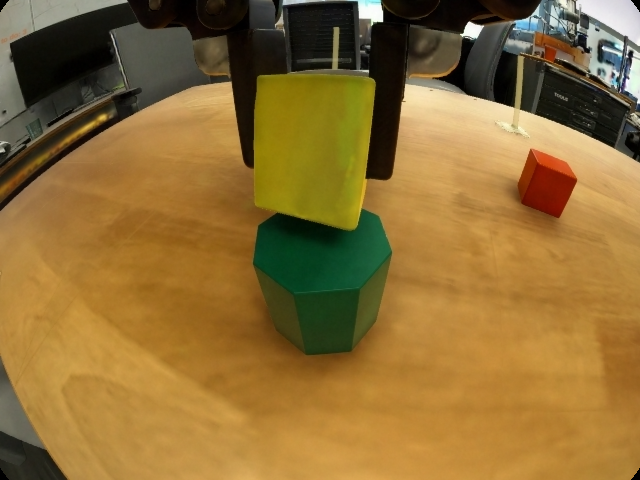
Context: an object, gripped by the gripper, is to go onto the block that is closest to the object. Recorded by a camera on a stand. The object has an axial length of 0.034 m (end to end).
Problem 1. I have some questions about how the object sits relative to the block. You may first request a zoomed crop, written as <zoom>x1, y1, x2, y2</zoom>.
<zoom>180, 40, 500, 360</zoom>
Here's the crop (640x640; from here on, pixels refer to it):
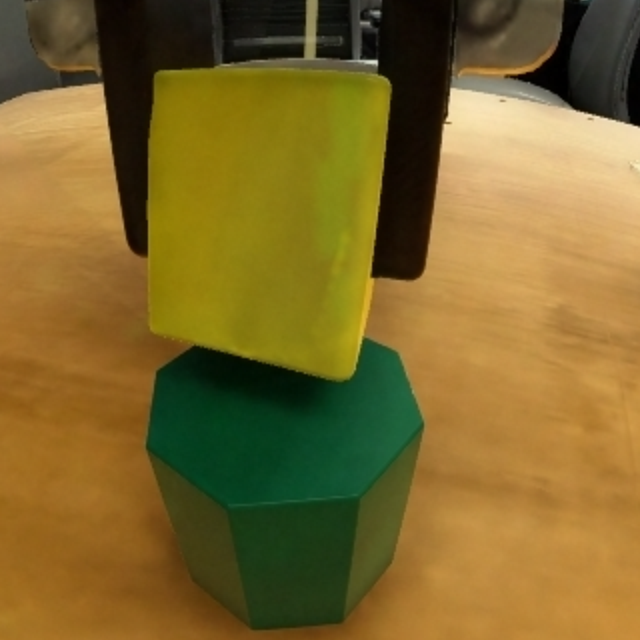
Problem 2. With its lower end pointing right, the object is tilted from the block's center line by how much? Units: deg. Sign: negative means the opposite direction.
-7
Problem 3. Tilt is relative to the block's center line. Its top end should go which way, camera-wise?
Toward the camera.
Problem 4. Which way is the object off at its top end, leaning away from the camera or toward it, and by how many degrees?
Away from the camera, 13°
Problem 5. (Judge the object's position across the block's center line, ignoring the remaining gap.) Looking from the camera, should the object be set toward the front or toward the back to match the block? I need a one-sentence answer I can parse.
It should be set toward the front.
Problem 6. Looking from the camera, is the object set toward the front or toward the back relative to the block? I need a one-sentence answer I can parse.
It is set toward the back.
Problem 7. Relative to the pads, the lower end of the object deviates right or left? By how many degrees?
left, 2°
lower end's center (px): (268, 319)
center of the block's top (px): (281, 394)
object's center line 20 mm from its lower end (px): (276, 181)
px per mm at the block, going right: 7.2
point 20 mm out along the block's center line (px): (275, 267)
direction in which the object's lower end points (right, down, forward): [-0.07, 0.86, 0.50]
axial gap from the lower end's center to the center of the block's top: 6 mm
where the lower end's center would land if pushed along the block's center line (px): (270, 352)
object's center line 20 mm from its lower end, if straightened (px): (259, 189)
